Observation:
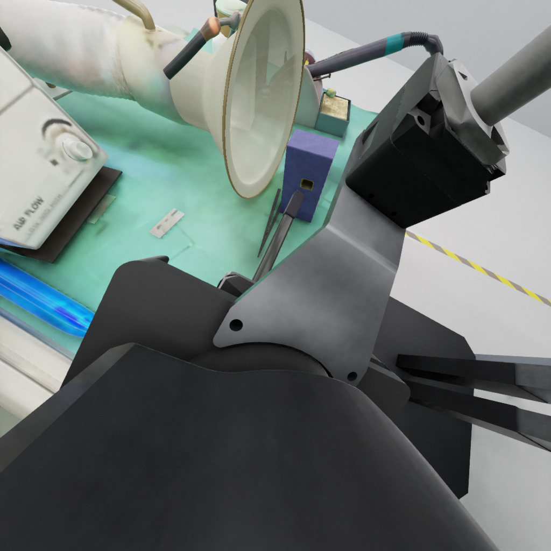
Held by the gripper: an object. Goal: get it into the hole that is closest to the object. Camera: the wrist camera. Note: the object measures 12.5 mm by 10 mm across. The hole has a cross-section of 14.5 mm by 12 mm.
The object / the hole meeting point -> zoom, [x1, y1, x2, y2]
[250, 150, 350, 250]
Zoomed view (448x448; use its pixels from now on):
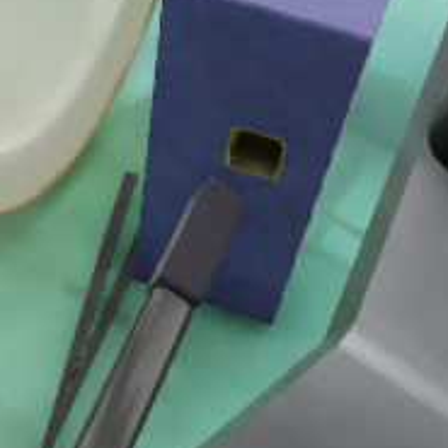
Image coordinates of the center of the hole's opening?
(254, 153)
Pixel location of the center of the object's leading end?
(221, 197)
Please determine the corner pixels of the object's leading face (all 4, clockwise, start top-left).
(213, 172), (248, 199), (228, 221), (193, 196)
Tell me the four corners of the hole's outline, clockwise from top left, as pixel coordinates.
(234, 127), (284, 142), (274, 178), (226, 163)
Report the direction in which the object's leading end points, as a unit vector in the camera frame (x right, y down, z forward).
[0.37, -0.85, 0.38]
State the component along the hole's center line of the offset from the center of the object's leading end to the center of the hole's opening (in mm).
24 mm
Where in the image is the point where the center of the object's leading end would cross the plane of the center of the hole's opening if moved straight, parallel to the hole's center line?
(247, 137)
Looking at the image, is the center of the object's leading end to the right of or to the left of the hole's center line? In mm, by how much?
left, 4 mm
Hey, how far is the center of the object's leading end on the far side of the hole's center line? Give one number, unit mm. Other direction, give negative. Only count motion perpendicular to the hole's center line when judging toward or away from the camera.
-4
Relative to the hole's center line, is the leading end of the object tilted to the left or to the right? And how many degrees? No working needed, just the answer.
right, 1°
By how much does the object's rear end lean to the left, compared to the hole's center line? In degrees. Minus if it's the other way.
1
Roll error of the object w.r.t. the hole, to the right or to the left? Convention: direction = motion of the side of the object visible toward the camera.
right
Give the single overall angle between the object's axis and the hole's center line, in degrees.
1°
